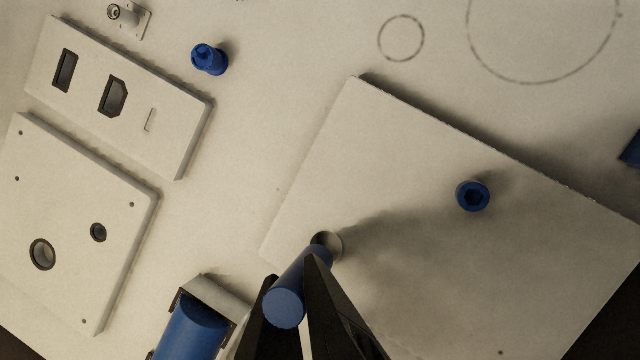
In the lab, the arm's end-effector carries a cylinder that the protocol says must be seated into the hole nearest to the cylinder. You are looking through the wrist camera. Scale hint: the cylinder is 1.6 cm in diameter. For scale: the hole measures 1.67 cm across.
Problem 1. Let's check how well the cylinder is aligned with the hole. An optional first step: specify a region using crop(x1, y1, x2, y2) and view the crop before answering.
crop(250, 210, 370, 330)
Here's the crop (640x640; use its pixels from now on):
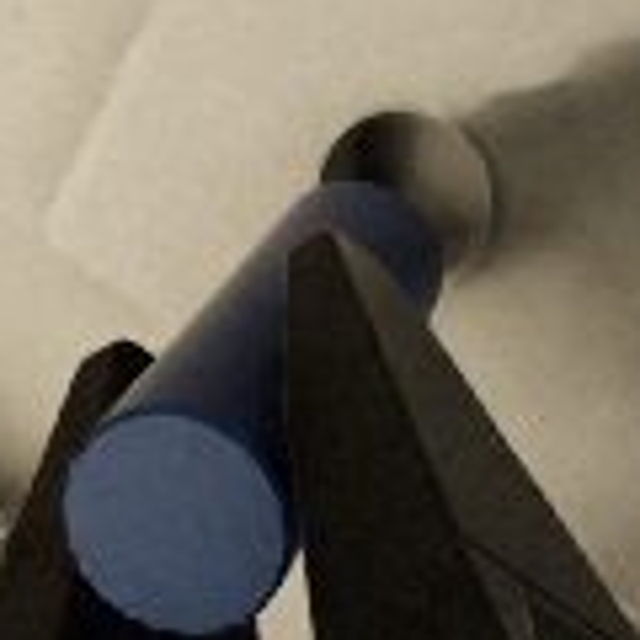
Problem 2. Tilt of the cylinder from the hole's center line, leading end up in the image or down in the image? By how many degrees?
up, 1°
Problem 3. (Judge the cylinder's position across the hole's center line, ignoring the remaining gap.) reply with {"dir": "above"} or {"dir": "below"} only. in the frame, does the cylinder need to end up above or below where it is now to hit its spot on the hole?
{"dir": "above"}
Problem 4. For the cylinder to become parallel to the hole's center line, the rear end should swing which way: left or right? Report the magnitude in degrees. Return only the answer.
0°
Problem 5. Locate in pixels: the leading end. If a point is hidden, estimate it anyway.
[357, 264]
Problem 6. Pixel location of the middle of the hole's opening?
[404, 196]
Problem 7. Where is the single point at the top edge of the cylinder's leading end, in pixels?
[357, 178]
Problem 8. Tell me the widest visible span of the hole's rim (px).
176 px
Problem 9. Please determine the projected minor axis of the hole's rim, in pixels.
162 px
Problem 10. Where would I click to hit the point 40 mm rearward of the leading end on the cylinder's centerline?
[217, 462]
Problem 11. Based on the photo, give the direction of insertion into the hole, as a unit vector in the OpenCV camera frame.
[0.23, -0.12, 0.97]
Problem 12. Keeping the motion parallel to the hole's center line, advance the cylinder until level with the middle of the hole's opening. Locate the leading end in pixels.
[386, 223]
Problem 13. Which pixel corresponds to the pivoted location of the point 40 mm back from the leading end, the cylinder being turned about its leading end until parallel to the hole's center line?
[222, 456]
